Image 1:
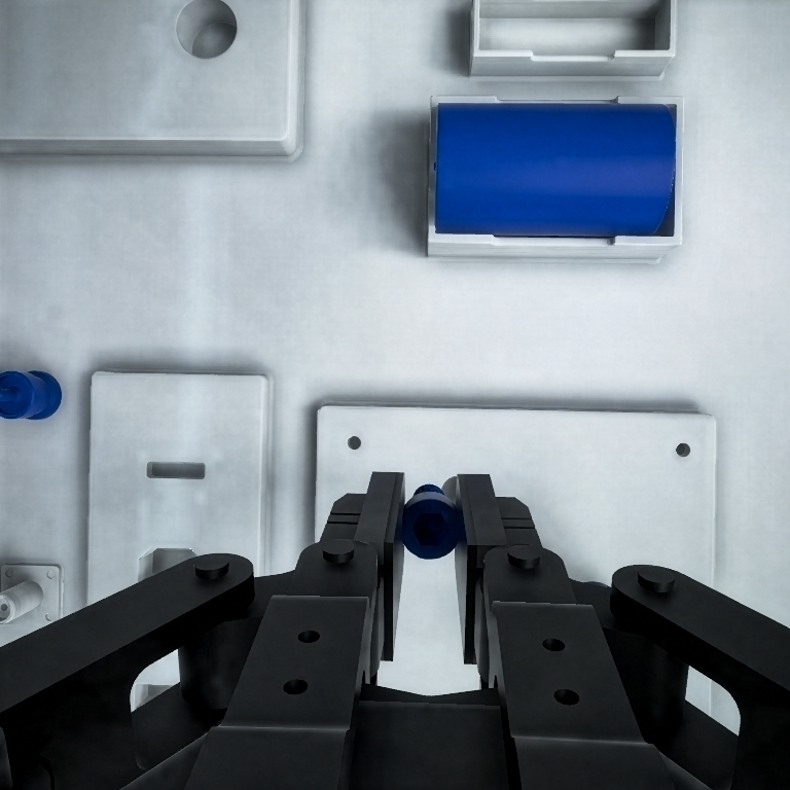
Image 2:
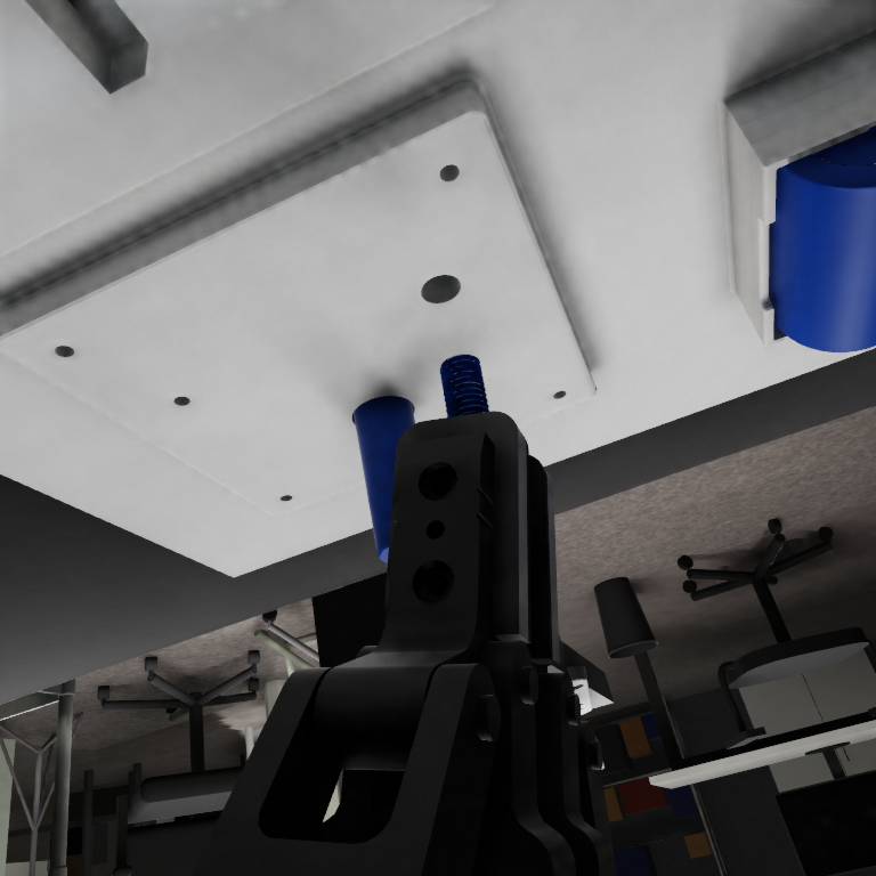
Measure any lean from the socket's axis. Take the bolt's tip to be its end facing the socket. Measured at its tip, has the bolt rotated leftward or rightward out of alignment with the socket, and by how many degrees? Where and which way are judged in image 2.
Rightward, 4°

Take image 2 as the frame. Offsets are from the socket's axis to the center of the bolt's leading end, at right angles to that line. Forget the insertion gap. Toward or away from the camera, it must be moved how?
Away from the camera

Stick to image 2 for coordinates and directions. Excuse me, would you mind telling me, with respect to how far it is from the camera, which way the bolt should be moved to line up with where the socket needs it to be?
Farther from the camera
